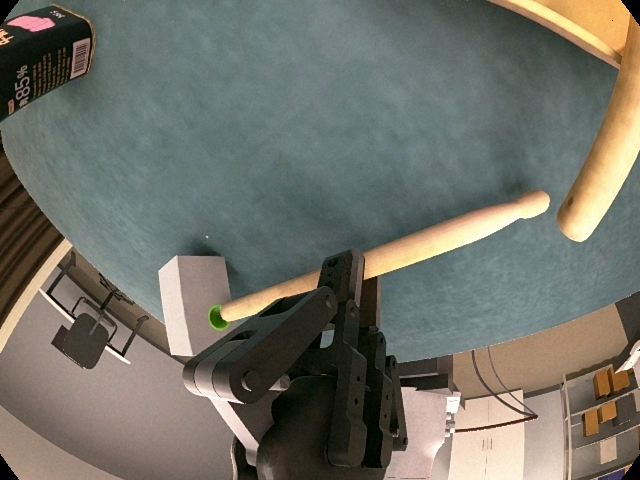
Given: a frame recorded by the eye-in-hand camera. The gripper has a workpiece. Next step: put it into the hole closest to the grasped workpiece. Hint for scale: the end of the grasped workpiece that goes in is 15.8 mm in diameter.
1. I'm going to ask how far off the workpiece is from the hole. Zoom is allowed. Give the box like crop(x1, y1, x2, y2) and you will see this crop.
crop(180, 250, 280, 350)
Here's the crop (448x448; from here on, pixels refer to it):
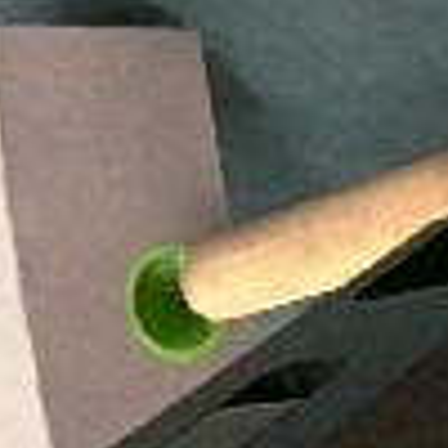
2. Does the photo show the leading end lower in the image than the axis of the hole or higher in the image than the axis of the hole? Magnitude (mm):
higher, 2.4 mm
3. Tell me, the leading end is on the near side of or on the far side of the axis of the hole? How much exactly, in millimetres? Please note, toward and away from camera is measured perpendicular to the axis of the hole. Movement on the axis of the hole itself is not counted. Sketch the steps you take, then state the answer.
Leading end at (204, 282), hole at (176, 302)
Gap along the axis ≈ 2.5 mm
Pushed straight in, it lands at (197, 284)
Its miss has a component of 25.3 px to the far side
Scale that way ≈ 4.5 px/mm
Offset = 25.3 / 4.5 = 5.6 mm
Final answer: far side, 5.6 mm
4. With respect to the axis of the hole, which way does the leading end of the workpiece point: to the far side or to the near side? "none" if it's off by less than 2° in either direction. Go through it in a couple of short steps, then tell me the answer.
If it were straight, the workpiece would be seen about 31° from end-on
It's seen about 39° from end-on
Its rear end leans 39 - 31 = 8° to the far side, so its leading end points to the near side
Final answer: near side
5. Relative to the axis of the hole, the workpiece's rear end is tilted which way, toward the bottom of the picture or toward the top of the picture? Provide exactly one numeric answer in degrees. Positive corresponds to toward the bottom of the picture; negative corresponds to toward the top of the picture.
-2
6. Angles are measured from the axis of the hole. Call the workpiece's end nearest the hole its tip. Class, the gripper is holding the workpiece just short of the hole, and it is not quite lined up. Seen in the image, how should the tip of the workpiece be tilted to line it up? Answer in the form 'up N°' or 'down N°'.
up 2°
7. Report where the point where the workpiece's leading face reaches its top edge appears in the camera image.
(194, 247)
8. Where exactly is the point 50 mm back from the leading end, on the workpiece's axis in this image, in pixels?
(392, 226)
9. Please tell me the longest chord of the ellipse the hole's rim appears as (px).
100 px
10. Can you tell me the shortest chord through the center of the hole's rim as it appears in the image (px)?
83 px
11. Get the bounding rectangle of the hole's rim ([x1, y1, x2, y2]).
[133, 253, 217, 351]
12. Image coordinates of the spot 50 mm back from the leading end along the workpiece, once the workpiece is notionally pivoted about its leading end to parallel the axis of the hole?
(362, 242)
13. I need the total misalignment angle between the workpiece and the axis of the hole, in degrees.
9°
